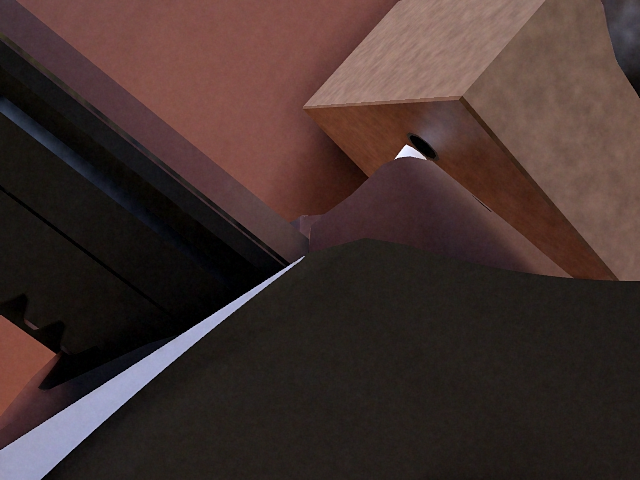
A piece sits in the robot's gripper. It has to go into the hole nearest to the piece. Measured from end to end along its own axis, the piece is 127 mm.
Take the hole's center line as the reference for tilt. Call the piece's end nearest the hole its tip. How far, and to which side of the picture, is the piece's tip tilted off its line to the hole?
4° to the left
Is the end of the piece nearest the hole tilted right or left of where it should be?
left
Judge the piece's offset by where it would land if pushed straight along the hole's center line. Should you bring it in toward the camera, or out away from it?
In toward the camera
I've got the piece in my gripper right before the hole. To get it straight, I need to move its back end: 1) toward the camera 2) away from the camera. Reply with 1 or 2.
1
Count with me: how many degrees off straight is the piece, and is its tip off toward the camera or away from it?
5 degrees, toward the camera.
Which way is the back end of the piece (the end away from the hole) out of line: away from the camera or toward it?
Away from the camera
